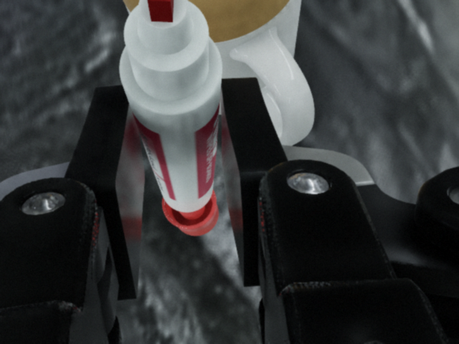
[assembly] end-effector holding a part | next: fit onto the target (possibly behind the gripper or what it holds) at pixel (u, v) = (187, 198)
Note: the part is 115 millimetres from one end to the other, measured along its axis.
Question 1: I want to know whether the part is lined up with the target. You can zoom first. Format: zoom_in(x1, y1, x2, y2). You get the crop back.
zoom_in(140, 140, 240, 240)
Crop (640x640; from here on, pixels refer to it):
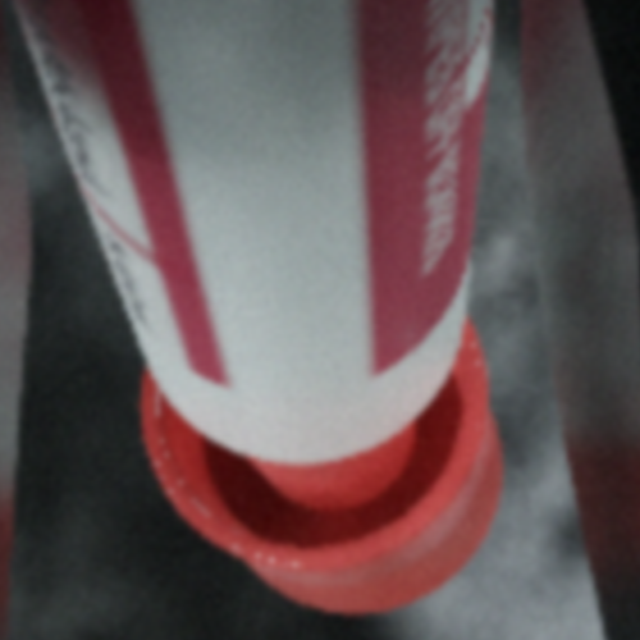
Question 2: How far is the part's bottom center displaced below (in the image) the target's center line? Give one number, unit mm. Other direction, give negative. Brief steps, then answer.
Bottom at (301, 305), target at (301, 377)
Gap along the axis ≈ 1.8 mm
Pushed straight on, it lands at (306, 313)
Its miss has a component of 64.3 px toward the top of the picture
Scale that way ≈ 18.73 px/mm
Offset = 64.3 / 18.73 = 3.4 mm
So: -3.4
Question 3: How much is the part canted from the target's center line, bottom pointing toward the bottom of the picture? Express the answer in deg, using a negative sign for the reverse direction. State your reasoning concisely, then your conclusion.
Bottom at (301, 305)
30 mm back along its center line: (281, 155)
If it were straight, that would be at (211, 147)
The difference has a component of 8.5 px toward the bottom of the picture
At about 22.23 px/mm, that's 8.5 / 22.23 = 0.4 mm
Its top leans asin(0.4 / 30) = 1° that way, so its bottom points toward the top of the picture
So: -1
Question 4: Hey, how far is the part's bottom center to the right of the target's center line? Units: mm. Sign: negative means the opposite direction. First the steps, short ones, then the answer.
Bottom at (301, 305), target at (301, 377)
Gap along the axis ≈ 1.8 mm
Pushed straight on, it lands at (306, 313)
Its miss has a component of 3.7 px to the right
Scale that way ≈ 19.07 px/mm
Offset = 3.7 / 19.07 = 0.2 mm
So: +0.2
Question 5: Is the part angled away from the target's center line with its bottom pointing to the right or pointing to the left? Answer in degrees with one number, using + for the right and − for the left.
-6
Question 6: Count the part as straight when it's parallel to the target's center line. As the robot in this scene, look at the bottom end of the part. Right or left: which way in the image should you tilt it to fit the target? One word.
right
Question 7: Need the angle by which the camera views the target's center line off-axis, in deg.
14
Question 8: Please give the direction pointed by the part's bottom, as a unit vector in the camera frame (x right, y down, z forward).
[-0.05, 0.24, 0.97]
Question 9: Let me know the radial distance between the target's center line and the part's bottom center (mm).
3.4
